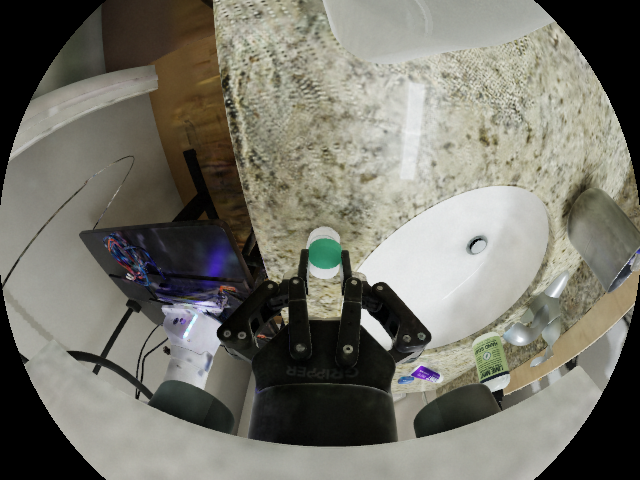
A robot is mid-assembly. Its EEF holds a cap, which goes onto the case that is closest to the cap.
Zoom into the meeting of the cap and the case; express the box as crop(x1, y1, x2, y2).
crop(270, 190, 370, 290)
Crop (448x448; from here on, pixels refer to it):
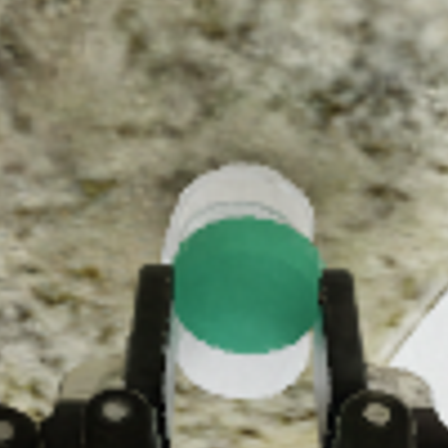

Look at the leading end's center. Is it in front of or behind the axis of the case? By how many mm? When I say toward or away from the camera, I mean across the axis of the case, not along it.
0.8 mm behind
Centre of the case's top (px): x=241, y=249
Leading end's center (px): x=248, y=275
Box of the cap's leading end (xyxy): [170, 214, 327, 329]
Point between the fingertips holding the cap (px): x=246, y=300
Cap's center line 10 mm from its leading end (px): x=245, y=309
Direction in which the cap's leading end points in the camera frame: [0.08, -0.64, 0.76]
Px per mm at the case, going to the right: 4.8
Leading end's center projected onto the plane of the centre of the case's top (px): x=251, y=253
